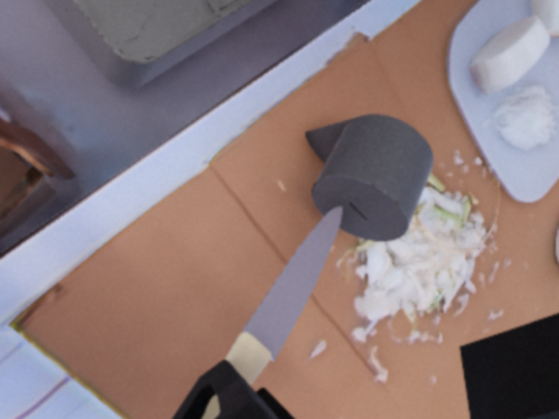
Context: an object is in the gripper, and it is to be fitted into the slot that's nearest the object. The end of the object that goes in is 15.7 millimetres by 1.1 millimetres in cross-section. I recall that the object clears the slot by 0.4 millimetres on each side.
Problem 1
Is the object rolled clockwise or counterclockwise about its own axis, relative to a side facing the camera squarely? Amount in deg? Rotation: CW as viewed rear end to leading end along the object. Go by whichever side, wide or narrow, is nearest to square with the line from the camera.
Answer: Unclear from this view: probably between 53.0 deg clockwise and 25.0 deg clockwise. I'd look again from closer, or from another side.

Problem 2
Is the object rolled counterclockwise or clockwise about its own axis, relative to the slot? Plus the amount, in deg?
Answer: Unclear from this view: probably between 7.0 deg clockwise and 21.0 deg counterclockwise. A closer look or another angle would help.

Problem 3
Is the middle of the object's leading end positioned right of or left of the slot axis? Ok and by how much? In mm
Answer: 10.6 mm left

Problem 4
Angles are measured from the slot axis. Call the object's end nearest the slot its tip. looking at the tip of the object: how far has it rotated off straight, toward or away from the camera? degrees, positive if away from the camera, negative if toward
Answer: +12.2°

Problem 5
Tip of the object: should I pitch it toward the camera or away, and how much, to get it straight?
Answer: Toward, 12.2°

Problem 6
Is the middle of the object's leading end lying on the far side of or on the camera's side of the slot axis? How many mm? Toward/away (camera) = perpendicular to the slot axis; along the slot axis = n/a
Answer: 1.7 mm to the camera's side

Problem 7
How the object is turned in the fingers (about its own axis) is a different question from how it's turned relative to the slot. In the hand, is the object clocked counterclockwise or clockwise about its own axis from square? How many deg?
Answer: Can't tell exactly from this view: somewhere between 4.0 deg clockwise and 24.0 deg counterclockwise. I'd look again from closer, or from another side.
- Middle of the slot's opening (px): (358, 211)
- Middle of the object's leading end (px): (341, 207)
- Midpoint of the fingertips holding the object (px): (233, 384)
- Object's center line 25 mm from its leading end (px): (324, 234)
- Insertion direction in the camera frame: [0.39, -0.81, 0.44]
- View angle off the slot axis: 59.0 deg
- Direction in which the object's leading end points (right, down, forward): [0.39, -0.69, 0.62]
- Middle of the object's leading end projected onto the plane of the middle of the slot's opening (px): (343, 202)
